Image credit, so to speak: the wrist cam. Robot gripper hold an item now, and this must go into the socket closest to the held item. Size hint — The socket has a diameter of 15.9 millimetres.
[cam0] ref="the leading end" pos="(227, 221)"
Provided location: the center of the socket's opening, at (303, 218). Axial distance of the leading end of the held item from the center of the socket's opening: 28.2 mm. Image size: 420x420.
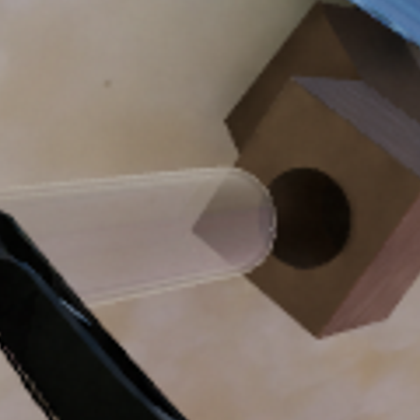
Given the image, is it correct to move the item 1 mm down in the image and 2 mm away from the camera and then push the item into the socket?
Yes. It's already straight, so go ahead.
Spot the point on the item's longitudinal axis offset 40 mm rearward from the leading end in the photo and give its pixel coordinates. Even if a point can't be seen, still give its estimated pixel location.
(66, 246)
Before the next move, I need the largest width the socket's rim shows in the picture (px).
102 px
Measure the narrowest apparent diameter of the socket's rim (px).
93 px
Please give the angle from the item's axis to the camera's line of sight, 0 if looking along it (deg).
28 degrees
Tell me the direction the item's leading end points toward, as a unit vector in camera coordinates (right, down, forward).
[0.53, -0.08, 0.84]
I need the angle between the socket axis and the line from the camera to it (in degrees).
25 degrees
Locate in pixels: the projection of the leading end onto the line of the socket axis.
(218, 228)
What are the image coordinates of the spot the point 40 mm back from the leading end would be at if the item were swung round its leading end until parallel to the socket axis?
(65, 240)
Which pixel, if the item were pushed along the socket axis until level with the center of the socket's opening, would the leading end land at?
(312, 211)
